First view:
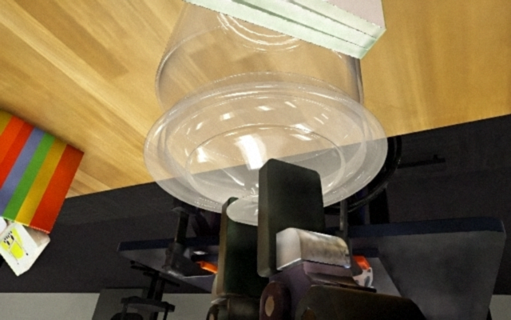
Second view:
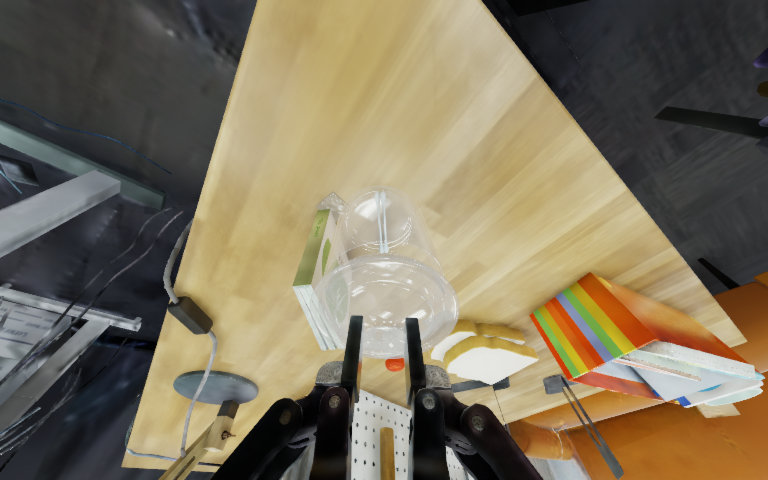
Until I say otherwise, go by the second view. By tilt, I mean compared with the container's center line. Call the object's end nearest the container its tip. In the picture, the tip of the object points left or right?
right
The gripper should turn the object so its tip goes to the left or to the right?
So the tip goes to the left.
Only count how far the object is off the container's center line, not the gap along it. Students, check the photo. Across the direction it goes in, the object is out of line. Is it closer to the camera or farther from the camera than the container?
Closer
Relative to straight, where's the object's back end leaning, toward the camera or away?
It's leaning toward the camera.
